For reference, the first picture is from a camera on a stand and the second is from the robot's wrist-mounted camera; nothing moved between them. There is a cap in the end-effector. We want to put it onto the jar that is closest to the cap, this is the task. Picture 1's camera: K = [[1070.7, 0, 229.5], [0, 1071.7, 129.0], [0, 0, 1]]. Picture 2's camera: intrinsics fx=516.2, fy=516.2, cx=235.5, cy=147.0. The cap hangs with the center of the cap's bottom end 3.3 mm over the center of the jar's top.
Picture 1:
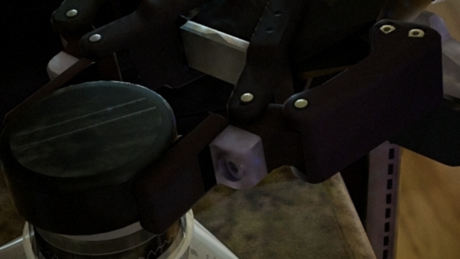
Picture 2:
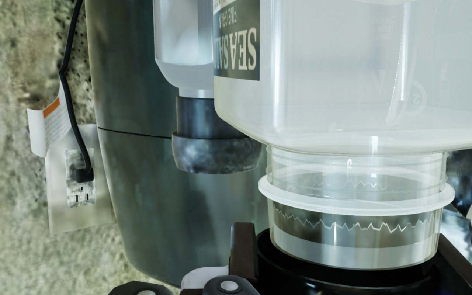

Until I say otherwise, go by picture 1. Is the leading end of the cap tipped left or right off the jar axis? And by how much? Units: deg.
Right, 3 degrees
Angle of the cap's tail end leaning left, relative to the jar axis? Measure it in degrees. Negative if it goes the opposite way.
+3
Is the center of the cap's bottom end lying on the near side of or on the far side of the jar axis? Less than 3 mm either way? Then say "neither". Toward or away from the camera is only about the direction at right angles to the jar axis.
neither
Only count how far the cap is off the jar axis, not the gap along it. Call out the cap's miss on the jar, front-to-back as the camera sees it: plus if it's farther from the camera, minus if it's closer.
+2 mm
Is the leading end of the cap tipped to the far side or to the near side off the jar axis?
Near side
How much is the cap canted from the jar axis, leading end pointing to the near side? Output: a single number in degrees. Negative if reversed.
+3
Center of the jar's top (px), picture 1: (102, 190)
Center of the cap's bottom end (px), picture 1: (97, 178)
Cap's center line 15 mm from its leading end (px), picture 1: (88, 140)
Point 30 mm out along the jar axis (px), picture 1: (90, 115)
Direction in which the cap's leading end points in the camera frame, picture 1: [0.10, 0.80, 0.59]
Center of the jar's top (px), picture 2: (350, 238)
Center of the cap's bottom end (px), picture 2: (342, 249)
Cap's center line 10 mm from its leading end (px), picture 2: (339, 280)
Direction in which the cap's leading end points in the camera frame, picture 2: [0.06, -0.98, -0.17]
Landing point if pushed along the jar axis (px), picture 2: (342, 239)
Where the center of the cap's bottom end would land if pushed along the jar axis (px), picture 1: (98, 186)
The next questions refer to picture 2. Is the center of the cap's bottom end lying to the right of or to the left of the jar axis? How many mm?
Left, 2 mm
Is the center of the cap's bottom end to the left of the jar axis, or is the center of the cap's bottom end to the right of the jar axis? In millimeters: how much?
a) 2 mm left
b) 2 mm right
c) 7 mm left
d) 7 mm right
a
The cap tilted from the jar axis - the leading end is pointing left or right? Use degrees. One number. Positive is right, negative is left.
+4
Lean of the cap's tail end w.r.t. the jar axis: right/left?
Left
